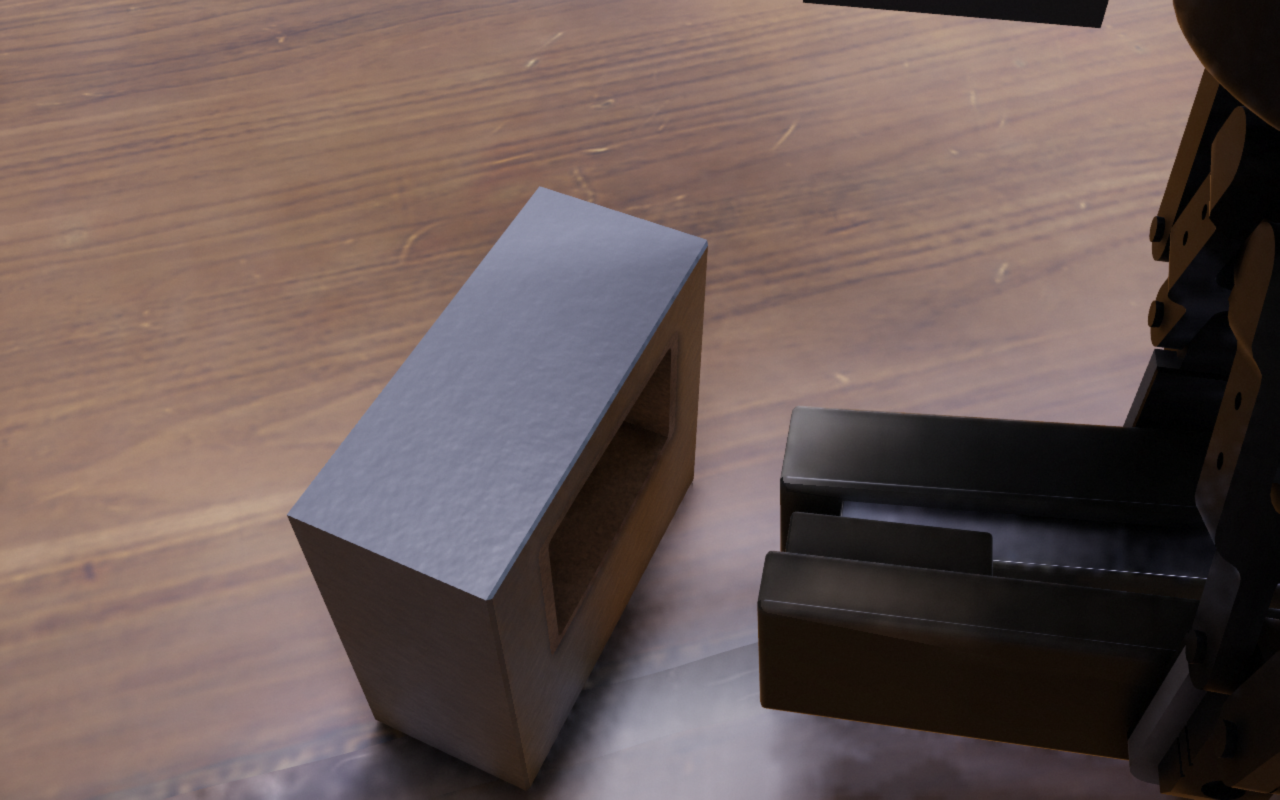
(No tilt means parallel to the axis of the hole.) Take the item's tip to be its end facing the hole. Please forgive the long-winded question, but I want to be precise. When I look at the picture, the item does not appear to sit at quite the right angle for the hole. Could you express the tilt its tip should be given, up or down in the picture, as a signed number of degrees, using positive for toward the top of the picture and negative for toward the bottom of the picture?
+15°
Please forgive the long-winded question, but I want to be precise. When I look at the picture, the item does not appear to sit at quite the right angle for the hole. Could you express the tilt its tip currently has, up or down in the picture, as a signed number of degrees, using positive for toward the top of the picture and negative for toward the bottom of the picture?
-15°
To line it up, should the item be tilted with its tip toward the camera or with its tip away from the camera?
Tilt it 2° with its tip away from the camera.
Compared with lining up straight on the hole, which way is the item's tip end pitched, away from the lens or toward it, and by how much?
Toward the lens, 2°
